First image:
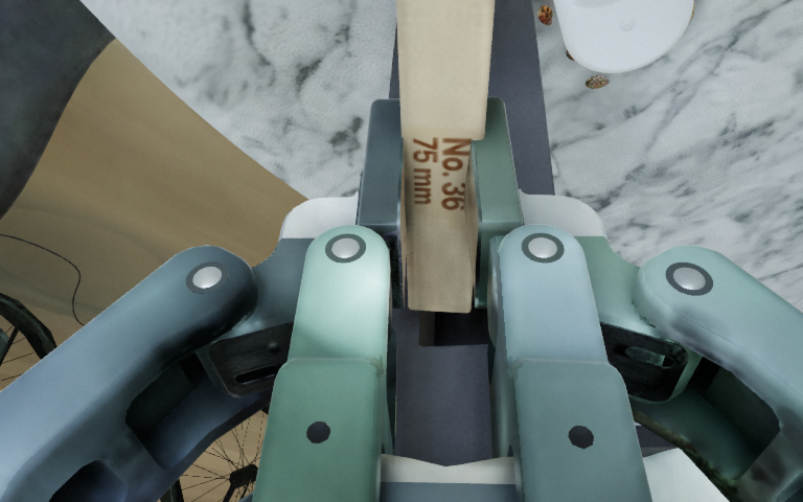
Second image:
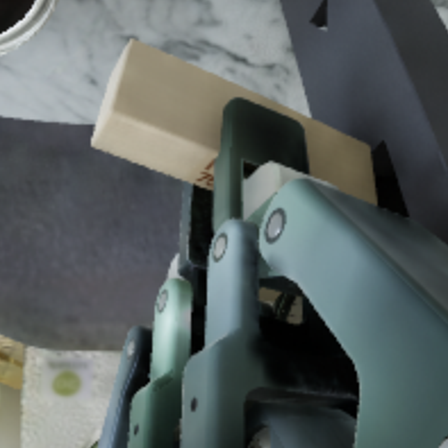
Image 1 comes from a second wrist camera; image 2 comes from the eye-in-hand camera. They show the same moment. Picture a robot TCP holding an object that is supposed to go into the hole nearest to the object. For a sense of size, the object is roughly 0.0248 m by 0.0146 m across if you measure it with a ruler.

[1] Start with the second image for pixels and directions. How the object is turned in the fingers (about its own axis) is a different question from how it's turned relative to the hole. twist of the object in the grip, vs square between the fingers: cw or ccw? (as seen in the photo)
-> cw
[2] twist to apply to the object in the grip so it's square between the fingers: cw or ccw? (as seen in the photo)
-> ccw
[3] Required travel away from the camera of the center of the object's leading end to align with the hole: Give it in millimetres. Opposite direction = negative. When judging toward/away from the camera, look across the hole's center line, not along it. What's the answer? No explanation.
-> -4.3
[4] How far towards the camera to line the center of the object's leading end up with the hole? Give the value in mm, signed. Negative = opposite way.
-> 4.3
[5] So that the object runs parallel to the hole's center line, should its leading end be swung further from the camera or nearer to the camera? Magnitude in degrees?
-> 2° nearer
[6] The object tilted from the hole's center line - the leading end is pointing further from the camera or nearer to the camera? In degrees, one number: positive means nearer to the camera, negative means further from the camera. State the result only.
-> -2
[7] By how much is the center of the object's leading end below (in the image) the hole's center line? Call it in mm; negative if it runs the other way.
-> -0.9
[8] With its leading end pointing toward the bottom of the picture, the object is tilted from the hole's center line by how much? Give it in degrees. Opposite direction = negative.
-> 13
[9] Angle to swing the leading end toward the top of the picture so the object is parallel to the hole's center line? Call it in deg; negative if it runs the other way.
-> 13
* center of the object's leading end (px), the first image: (442, 273)
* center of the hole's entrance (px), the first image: (456, 293)
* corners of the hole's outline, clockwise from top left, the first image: (422, 249), (491, 244), (494, 343), (418, 347)
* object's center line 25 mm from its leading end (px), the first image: (443, 196)
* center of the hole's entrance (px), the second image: (379, 196)
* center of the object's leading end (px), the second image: (358, 191)
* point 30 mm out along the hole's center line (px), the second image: (286, 186)
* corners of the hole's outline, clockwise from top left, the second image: (383, 138), (411, 224), (374, 255), (352, 173)
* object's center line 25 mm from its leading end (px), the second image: (287, 161)
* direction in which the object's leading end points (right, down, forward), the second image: [0.85, 0.34, 0.40]
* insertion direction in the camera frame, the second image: [0.91, 0.11, 0.39]
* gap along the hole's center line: 4.4 mm
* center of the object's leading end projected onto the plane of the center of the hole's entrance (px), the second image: (371, 192)
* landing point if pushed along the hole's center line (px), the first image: (444, 283)
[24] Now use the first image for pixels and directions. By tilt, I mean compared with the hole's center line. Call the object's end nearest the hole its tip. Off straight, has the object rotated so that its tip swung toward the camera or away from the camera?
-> Toward the camera
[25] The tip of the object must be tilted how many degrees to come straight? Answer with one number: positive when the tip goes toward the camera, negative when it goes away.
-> -7°
